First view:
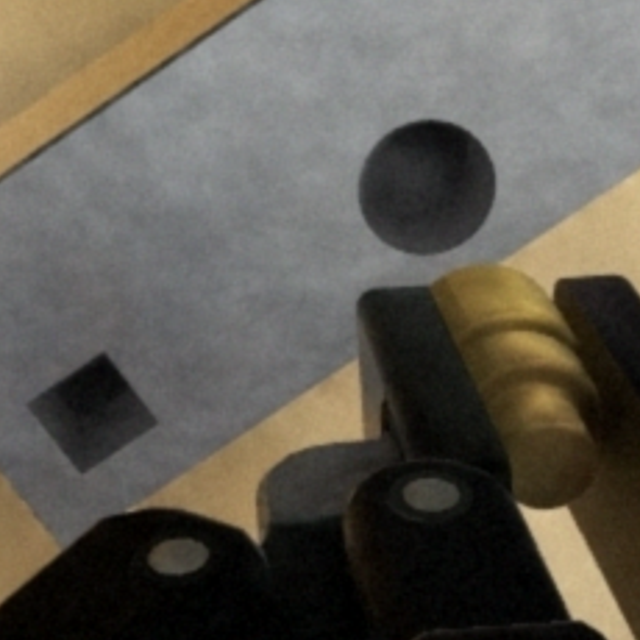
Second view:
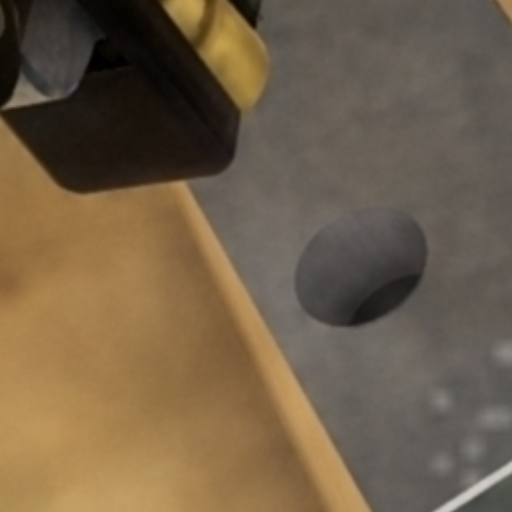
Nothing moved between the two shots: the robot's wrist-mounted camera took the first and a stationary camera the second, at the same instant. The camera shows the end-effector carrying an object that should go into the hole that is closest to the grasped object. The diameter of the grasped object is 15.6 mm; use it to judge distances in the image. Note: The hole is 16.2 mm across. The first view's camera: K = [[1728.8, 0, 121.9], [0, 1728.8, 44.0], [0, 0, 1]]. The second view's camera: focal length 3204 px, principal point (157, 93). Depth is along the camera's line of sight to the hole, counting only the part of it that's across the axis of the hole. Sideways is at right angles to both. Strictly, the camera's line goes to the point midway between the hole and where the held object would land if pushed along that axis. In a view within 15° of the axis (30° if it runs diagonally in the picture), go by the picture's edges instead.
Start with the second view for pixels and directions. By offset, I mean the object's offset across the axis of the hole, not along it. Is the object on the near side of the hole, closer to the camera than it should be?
No

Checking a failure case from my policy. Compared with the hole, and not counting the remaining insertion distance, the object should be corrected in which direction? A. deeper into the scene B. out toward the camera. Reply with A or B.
B

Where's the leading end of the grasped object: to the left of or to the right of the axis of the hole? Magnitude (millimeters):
Left, 2.0 mm

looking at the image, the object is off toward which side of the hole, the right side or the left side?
the left side

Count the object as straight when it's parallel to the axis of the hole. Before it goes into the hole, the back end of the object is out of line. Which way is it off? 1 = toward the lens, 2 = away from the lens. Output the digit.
2

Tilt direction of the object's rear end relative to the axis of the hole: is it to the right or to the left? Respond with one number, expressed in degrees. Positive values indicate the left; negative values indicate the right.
3

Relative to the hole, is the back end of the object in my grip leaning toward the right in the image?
No
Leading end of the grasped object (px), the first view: (479, 335)
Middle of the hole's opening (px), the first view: (427, 188)
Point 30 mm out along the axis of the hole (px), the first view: (490, 282)
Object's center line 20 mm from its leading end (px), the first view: (535, 440)
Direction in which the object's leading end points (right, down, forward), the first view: [-0.04, -0.29, 0.96]
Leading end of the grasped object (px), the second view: (206, 87)
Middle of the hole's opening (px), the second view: (360, 266)
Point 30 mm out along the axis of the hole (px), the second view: (251, 117)
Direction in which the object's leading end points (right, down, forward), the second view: [0.49, 0.55, 0.67]
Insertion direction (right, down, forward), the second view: [0.43, 0.57, 0.70]
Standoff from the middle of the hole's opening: 33.6 mm
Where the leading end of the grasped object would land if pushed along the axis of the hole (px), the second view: (330, 254)
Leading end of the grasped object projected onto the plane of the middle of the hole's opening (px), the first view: (409, 222)

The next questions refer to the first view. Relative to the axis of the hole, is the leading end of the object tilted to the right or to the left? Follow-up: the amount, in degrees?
0°
